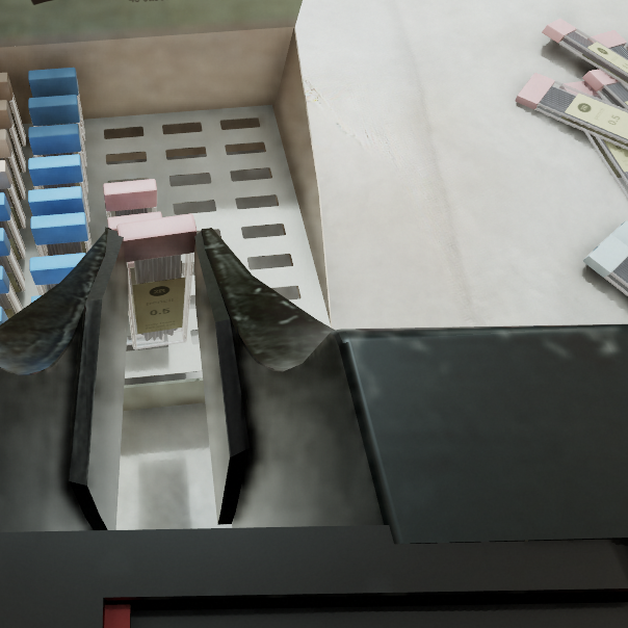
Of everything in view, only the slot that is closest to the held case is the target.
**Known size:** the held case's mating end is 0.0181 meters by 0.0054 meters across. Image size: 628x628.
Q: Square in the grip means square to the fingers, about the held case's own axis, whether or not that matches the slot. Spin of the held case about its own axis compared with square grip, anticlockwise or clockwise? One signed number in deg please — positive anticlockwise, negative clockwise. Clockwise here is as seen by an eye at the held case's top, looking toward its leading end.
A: +8
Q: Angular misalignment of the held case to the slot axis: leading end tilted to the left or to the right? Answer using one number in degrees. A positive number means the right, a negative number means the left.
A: +1
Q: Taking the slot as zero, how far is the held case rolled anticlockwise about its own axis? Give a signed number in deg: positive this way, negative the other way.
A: +3
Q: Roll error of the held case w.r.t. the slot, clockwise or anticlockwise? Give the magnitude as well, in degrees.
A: 3° anticlockwise
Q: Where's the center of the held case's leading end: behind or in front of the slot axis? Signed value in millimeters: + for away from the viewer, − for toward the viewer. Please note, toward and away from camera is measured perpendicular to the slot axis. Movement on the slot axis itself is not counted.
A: -6.3
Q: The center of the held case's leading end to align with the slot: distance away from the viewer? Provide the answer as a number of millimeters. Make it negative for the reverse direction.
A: +6.3
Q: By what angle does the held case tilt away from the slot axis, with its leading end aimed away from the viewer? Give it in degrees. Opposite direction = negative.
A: 0
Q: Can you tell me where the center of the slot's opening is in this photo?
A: (144, 342)
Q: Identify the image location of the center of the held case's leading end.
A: (159, 339)
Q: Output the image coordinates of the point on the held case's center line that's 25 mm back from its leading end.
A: (158, 309)
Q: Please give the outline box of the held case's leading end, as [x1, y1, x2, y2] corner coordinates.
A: [131, 328, 187, 351]
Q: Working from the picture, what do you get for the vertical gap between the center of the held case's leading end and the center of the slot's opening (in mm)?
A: 19.0
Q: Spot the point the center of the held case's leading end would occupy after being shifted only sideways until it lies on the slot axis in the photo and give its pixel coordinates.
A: (143, 322)
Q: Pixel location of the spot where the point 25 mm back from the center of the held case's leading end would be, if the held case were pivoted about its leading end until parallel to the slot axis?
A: (159, 309)
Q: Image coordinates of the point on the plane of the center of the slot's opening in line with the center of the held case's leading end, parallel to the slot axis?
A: (158, 358)
